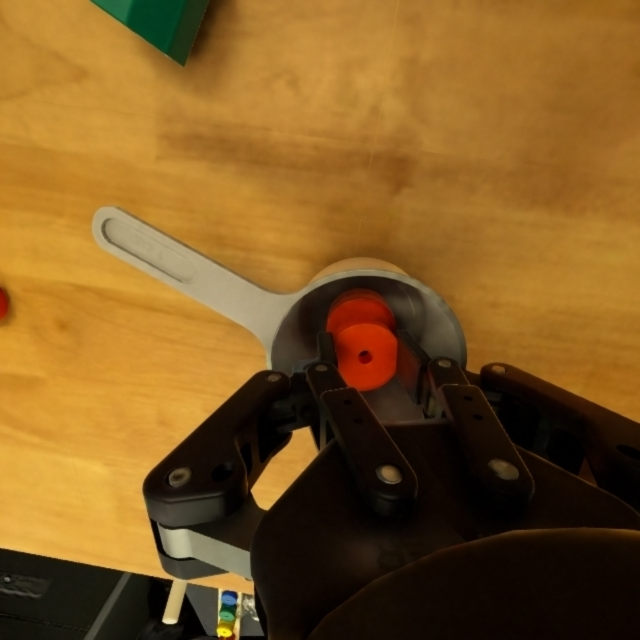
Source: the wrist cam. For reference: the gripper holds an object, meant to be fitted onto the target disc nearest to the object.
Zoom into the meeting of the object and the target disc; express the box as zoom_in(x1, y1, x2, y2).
zoom_in(270, 230, 430, 390)
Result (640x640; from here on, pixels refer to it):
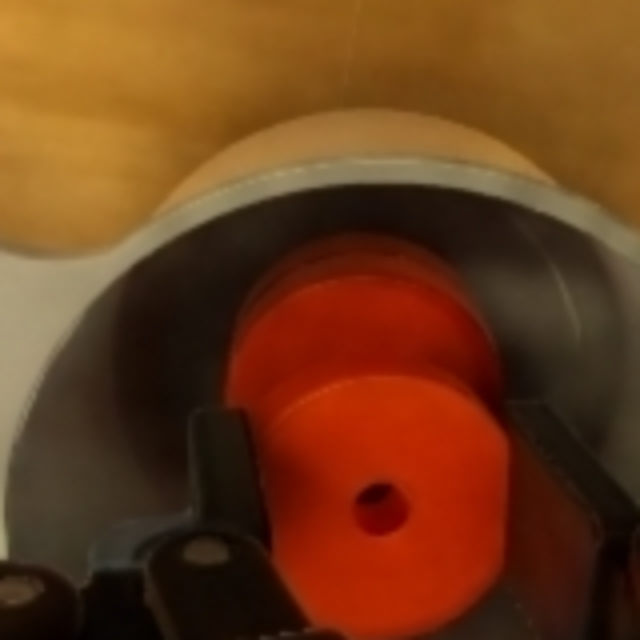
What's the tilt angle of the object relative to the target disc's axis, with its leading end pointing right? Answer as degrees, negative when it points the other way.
-9
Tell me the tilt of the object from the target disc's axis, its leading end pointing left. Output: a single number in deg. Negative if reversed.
9
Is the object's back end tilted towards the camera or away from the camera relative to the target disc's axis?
towards
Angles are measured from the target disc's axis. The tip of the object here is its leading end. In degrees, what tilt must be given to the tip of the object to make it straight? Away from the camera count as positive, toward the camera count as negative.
-4°
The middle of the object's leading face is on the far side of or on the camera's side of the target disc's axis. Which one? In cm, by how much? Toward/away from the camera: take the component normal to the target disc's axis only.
far side, 0.92 cm
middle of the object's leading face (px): (365, 483)
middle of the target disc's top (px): (363, 406)
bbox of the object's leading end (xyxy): [225, 348, 503, 608]
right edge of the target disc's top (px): (507, 398)
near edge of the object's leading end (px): (355, 349)
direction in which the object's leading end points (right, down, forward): [-0.05, -0.30, 0.95]
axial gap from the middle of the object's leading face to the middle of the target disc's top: 0.45 cm
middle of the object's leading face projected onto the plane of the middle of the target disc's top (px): (364, 468)
